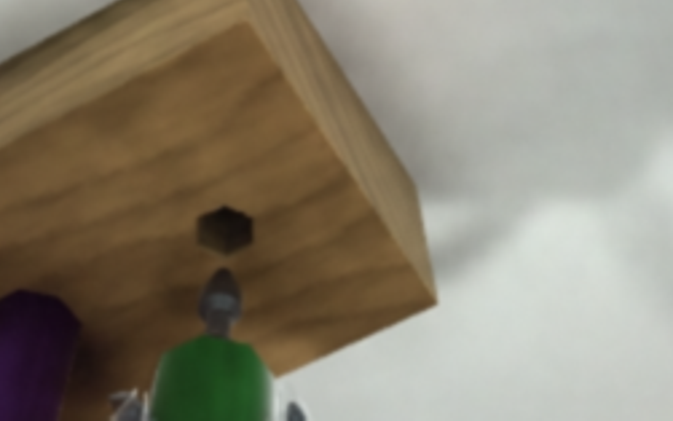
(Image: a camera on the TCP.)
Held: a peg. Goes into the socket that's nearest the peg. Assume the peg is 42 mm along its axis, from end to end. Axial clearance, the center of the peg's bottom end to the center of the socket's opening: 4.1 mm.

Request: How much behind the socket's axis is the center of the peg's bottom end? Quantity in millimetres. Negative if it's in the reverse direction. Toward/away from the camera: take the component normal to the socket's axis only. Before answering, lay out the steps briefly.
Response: Leading end at (223, 272), socket at (225, 232)
Gap along the axis ≈ 4.1 mm
Pushed straight in, it lands at (225, 248)
Its miss has a component of 16.4 px away from the viewer
Scale that way ≈ 7.19 px/mm
Offset = 16.4 / 7.19 = 2.3 mm
Answer: +2.3
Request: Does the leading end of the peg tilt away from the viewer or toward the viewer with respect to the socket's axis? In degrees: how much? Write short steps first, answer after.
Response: Leading end at (223, 272)
10 mm back along its center line: (217, 336)
If it were straight, that would be at (219, 337)
The difference has a component of 0.4 px toward the viewer
At about 7.59 px/mm, that's 0.4 / 7.59 = 0.1 mm
Its tail end leans asin(0.1 / 10) = 1° that way, so its leading end points away from the viewer
Answer: 1° away
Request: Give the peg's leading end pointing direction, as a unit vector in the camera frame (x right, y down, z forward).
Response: [-0.03, -0.43, 0.90]
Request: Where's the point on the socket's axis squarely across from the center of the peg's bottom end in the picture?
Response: (223, 255)
